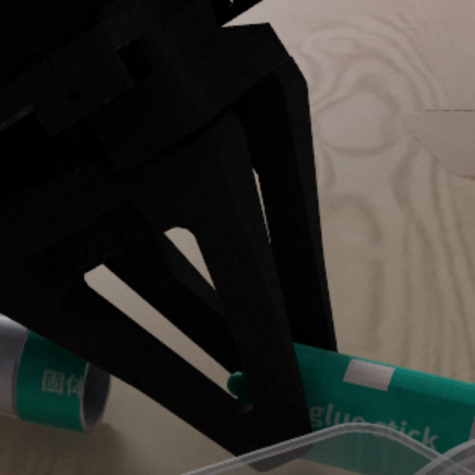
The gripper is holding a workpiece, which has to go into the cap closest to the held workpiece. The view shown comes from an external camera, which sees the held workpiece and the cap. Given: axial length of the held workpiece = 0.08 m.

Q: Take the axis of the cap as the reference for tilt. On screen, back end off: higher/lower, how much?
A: Lower, 3°

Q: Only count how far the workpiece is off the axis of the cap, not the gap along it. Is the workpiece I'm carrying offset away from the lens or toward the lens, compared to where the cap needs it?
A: It's offset toward the lens.

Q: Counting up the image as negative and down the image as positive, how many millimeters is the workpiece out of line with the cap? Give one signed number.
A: -5.7 mm
